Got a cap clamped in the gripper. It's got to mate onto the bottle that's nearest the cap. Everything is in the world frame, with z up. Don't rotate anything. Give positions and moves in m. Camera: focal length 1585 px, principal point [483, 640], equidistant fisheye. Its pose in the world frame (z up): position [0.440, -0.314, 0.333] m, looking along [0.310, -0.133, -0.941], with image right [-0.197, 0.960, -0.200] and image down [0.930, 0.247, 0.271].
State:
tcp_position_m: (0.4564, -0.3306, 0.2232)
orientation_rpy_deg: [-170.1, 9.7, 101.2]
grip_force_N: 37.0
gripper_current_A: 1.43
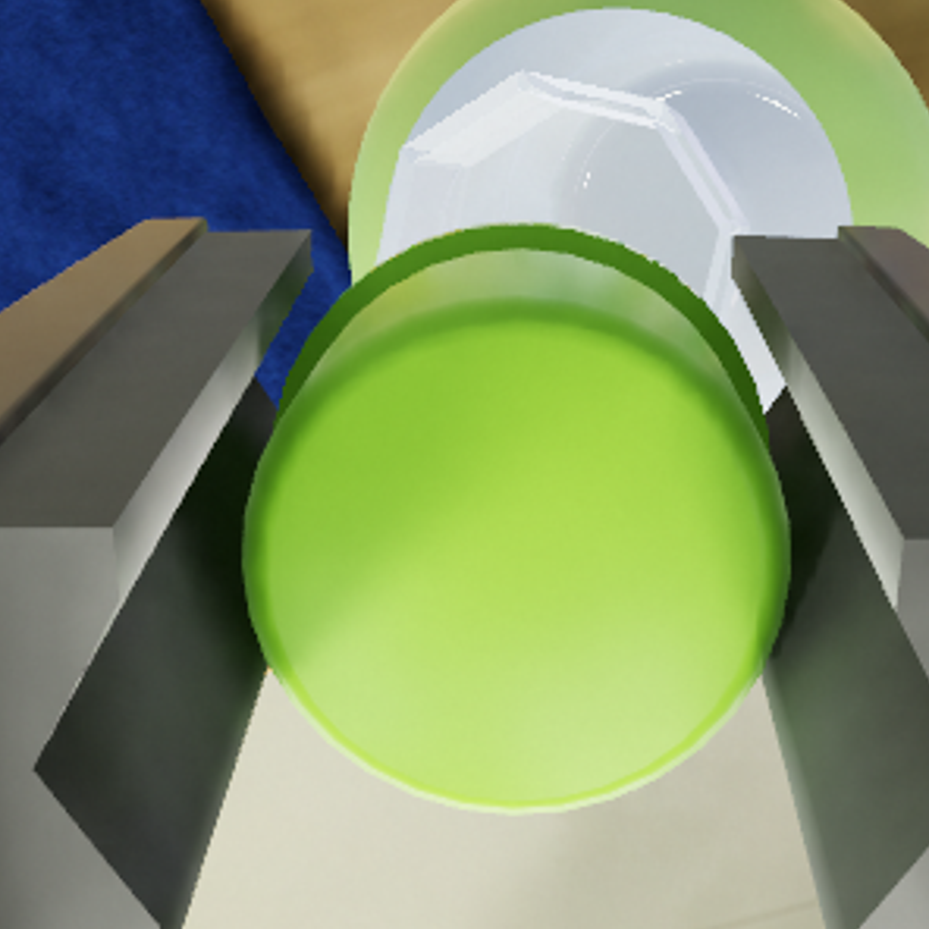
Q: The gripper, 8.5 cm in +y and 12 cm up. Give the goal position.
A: (0.4564, -0.2456, 0.3432)
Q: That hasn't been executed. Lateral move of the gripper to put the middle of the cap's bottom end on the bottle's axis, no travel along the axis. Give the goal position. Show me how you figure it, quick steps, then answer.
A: Now at (0.4564, -0.3306, 0.2232)
Move by (-0.0135, -0.0023, 0.0000)
x: 0.4564 - 0.0135 = 0.4429
y: -0.3306 - 0.0023 = -0.3329
z: 0.2232 + 0.0000 = 0.2232
Answer: (0.4429, -0.3329, 0.2232)
